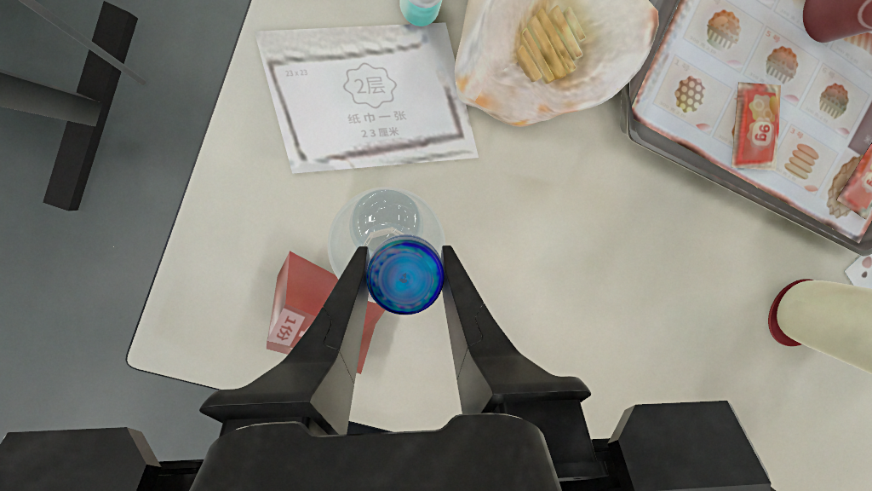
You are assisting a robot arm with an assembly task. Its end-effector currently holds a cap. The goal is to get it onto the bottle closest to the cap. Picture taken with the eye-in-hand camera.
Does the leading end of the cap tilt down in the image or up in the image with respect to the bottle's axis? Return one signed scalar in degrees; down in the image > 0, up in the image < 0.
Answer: 0
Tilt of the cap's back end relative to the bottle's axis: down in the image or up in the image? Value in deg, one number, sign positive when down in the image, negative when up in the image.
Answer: 0
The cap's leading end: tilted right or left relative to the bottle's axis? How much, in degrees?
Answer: 4° right
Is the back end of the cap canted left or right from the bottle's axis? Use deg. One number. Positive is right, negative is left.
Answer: -4
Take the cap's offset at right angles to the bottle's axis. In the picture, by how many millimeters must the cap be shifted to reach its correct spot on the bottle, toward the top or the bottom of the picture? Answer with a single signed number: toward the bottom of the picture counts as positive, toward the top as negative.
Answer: -4 mm
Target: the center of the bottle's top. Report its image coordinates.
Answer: [388, 259]
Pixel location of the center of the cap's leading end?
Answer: [405, 269]
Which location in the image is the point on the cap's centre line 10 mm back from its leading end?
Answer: [405, 275]
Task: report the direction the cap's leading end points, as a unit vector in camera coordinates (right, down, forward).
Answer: [-0.08, -0.17, 0.98]
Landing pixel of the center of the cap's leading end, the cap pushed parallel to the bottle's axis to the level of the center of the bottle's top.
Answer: [404, 266]
